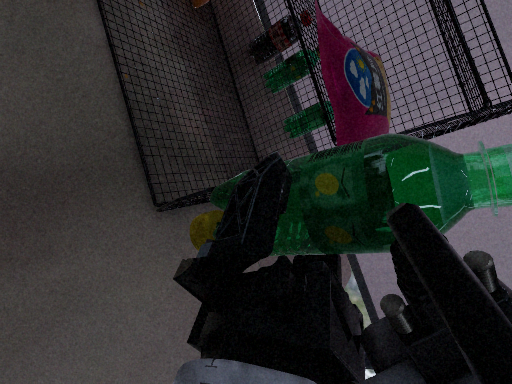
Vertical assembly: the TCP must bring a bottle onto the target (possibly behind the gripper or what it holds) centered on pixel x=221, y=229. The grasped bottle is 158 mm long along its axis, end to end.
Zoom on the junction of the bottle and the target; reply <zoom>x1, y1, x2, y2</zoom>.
<zoom>160, 140, 360, 340</zoom>
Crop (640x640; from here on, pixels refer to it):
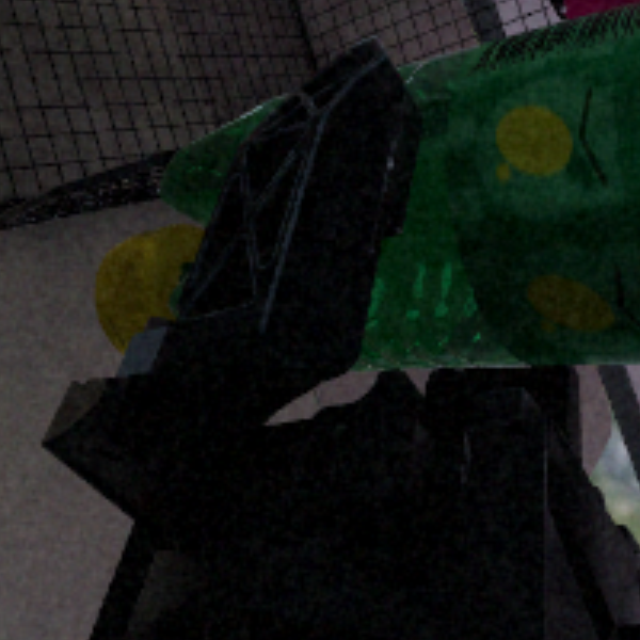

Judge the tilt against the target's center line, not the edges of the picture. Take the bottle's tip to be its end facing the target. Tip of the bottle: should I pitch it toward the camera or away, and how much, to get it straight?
Toward, 2°

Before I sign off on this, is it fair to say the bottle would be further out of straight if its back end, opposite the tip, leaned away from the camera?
No

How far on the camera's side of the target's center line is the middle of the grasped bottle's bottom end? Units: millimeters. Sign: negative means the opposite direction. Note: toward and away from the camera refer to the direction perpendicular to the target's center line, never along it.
-8

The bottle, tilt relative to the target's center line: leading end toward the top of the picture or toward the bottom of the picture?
up

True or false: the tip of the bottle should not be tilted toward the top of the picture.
True

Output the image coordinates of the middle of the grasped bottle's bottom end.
[234, 243]

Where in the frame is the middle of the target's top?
[197, 285]

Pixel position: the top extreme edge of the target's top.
[179, 223]

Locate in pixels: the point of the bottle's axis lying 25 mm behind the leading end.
[324, 230]

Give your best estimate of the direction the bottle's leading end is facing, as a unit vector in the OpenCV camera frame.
[-0.80, 0.16, 0.58]

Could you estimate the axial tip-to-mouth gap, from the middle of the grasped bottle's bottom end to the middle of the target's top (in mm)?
7

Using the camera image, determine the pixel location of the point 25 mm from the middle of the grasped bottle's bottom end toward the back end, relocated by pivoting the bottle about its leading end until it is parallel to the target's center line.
[323, 215]

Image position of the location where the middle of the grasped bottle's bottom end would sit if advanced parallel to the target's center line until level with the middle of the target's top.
[213, 250]
